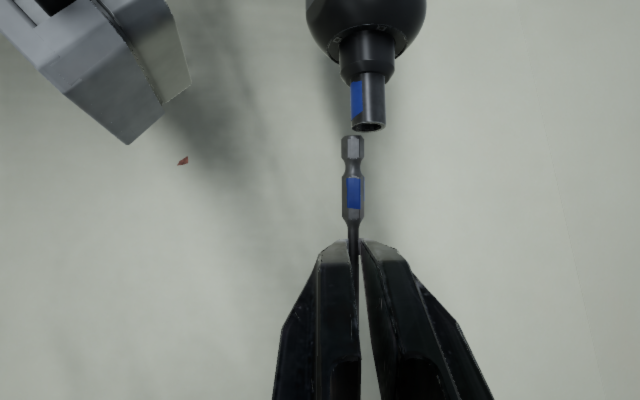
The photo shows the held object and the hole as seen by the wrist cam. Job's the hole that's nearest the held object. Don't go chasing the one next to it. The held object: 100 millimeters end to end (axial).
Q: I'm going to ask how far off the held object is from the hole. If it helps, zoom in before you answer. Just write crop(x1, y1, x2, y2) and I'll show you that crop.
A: crop(300, 100, 430, 230)
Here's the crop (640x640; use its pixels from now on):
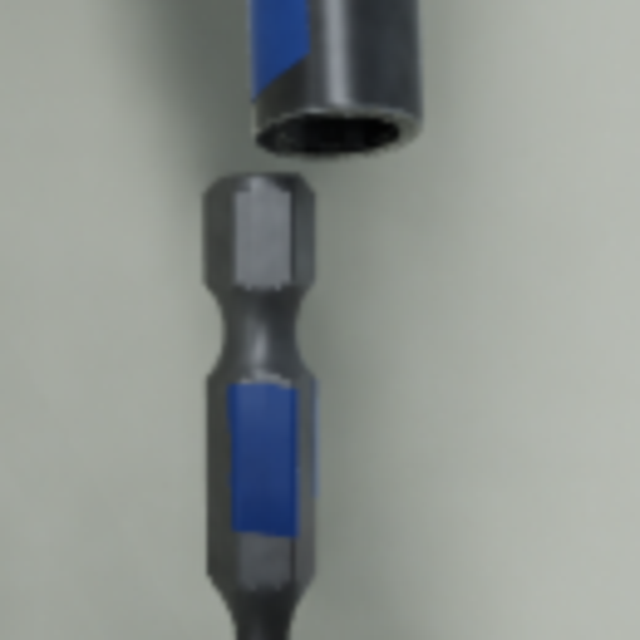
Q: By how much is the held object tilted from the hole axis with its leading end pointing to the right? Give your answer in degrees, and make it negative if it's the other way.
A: 1
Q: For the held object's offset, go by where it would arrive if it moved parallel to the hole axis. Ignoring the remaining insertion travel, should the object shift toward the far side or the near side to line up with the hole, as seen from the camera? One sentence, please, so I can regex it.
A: It should shift toward the near side.
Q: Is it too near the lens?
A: No
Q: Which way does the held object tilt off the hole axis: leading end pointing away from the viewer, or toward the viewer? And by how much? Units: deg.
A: 13° toward
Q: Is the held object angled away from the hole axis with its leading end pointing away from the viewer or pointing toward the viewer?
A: toward
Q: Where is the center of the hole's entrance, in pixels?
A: (338, 136)
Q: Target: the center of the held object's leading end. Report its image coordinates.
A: (259, 175)
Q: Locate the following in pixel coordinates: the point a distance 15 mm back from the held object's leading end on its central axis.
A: (260, 413)
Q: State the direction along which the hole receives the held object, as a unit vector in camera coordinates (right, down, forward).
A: [-0.02, -1.00, 0.09]
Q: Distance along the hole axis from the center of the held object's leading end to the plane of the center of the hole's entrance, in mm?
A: 1.2 mm
